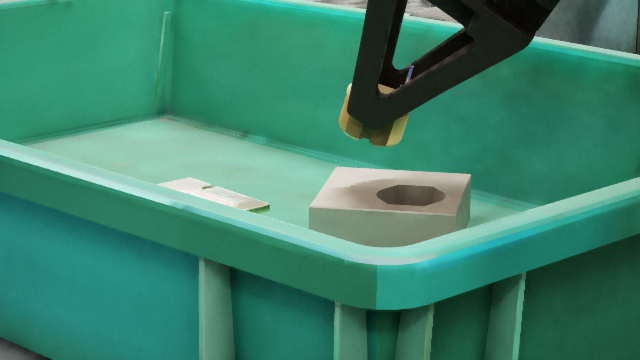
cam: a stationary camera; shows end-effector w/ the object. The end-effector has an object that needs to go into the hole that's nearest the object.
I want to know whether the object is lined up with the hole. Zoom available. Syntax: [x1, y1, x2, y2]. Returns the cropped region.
[240, 0, 510, 270]
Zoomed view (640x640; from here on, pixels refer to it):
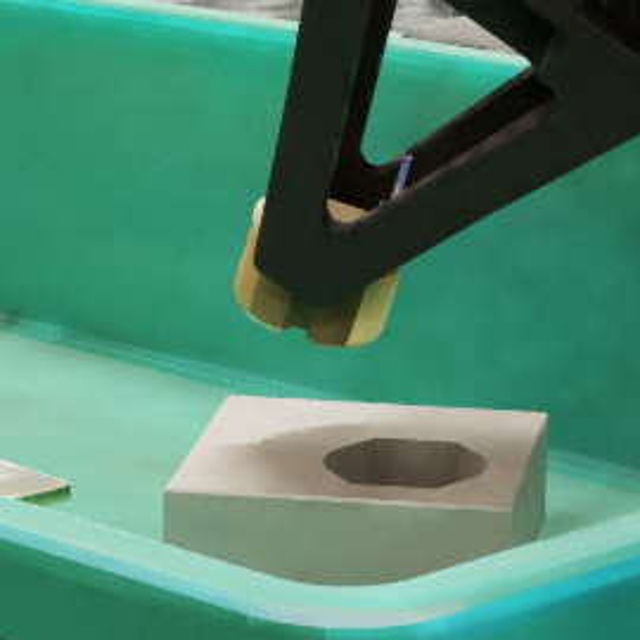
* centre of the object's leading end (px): [303, 320]
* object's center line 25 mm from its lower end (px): [345, 188]
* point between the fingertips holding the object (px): [301, 262]
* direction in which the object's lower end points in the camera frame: [-0.27, 0.89, 0.37]
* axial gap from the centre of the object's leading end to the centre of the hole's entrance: 24 mm
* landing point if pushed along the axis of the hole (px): [301, 454]
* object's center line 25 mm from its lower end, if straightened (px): [306, 178]
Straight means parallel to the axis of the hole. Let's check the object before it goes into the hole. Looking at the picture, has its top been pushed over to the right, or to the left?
Right
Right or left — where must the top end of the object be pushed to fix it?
It must be pushed to the left.
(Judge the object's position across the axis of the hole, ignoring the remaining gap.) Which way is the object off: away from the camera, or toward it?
away
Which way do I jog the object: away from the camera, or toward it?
toward
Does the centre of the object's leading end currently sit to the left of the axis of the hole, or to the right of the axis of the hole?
left
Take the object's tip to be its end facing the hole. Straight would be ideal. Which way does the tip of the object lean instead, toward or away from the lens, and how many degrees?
Away from the lens, 6°
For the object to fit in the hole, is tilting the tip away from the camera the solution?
No
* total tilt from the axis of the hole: 17°
